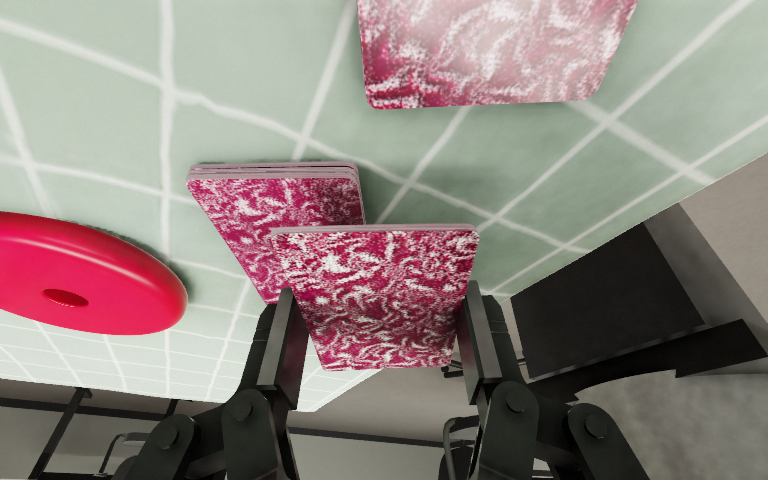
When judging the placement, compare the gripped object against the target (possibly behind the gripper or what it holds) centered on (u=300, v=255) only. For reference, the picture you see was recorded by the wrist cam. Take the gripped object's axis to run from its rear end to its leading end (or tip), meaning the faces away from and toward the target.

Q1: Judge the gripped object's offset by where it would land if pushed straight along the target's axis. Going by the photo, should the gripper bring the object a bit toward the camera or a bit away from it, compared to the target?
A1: A bit away from the camera, 8.7 mm.
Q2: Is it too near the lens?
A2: Yes
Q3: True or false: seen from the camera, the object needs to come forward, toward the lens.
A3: False
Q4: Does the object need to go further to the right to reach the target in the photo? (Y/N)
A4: N
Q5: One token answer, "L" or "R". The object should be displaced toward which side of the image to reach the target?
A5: L
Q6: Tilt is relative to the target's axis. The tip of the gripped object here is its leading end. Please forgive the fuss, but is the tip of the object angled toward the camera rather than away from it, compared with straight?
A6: No
